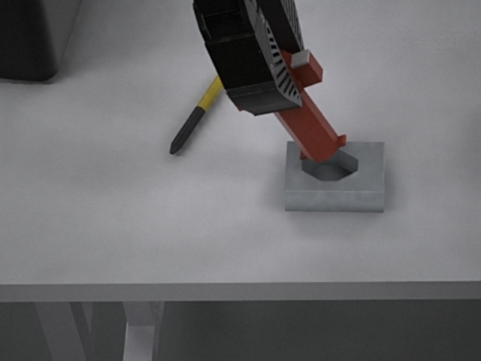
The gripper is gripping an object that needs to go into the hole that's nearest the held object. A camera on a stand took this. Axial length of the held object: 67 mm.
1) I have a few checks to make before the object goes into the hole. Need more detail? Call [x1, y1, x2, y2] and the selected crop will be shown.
[280, 80, 400, 200]
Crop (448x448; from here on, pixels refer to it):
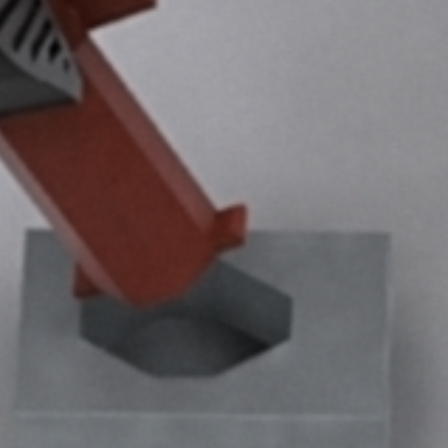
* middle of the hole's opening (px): (185, 317)
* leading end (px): (166, 260)
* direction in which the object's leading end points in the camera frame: [0.51, 0.63, 0.59]
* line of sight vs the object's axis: 53°
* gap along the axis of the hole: 10.9 mm
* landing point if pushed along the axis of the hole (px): (169, 304)

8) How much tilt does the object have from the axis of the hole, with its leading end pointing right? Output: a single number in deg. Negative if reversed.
26

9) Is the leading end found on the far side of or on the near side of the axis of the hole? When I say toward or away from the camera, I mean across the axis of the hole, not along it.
far side

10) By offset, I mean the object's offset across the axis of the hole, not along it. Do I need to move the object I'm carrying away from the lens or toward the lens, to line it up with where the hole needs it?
I need to move it toward the lens.

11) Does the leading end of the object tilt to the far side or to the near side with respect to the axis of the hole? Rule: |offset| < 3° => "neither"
near side
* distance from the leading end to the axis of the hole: 3.5 mm
